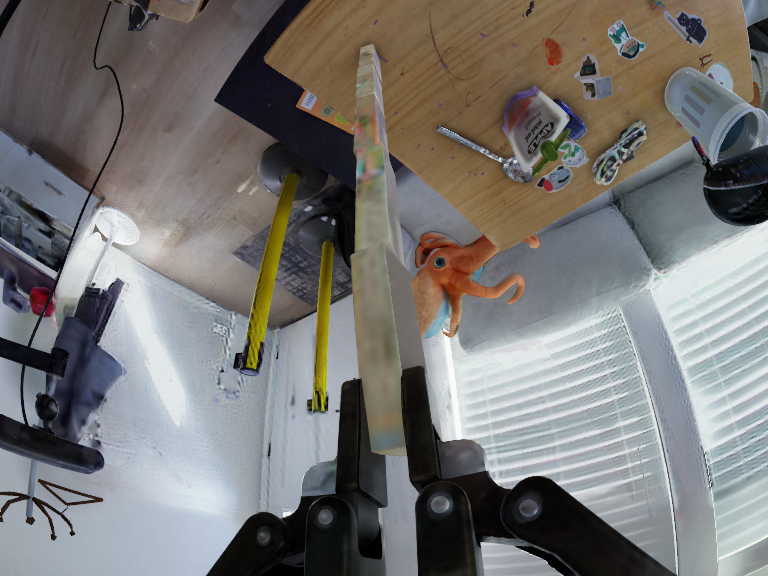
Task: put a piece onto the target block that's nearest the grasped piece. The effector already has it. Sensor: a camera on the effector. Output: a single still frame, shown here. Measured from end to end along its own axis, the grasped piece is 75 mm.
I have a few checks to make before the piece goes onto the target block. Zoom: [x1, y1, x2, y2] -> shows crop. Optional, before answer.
[180, 210, 520, 550]
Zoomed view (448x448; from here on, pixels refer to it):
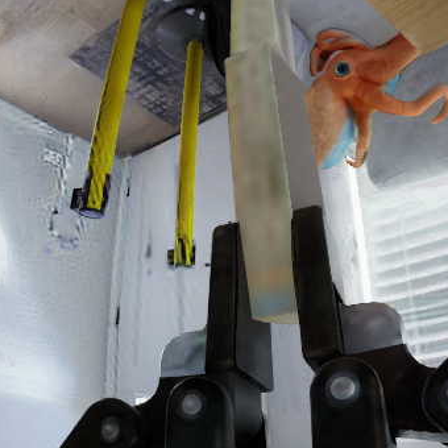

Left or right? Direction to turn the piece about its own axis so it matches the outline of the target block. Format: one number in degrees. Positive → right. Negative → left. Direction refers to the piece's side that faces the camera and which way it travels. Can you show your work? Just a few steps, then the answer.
Across its leading end, its midline runs from (244, 79) to (286, 62)
Matched to the target block, that would run from (242, 77) to (287, 64)
So it's rolled about 10° left
So: +10

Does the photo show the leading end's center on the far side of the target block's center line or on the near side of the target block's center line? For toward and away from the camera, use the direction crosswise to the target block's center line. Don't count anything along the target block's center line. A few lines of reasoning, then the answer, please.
Leading end at (265, 71), target block at (265, 72)
Gap along the axis ≈ 0.9 mm
Pushed straight on, it lands at (264, 68)
Its miss has a component of 4.1 px to the near side
Scale that way ≈ 1.97 px/mm
Offset = 4.1 / 1.97 = 2.1 mm
So: near side

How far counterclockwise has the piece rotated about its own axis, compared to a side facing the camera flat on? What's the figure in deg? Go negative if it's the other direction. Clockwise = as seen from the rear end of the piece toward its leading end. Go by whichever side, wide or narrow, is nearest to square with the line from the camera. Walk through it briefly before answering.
Across its leading end, its midline runs from (244, 79) to (286, 62)
Square to the camera, that would run from (241, 73) to (288, 68)
So it's rolled about 24° counterclockwise
So: +24

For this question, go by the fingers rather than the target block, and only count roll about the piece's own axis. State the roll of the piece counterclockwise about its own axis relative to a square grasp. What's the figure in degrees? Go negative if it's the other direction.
+11

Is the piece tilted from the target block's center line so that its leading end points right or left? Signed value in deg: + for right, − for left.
-3
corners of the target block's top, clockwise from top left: (228, 54), (276, 42), (298, 89), (255, 99)
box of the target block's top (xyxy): [228, 42, 298, 99]
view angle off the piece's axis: 51°
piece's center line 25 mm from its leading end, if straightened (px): (268, 140)
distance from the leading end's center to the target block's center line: 2.1 mm
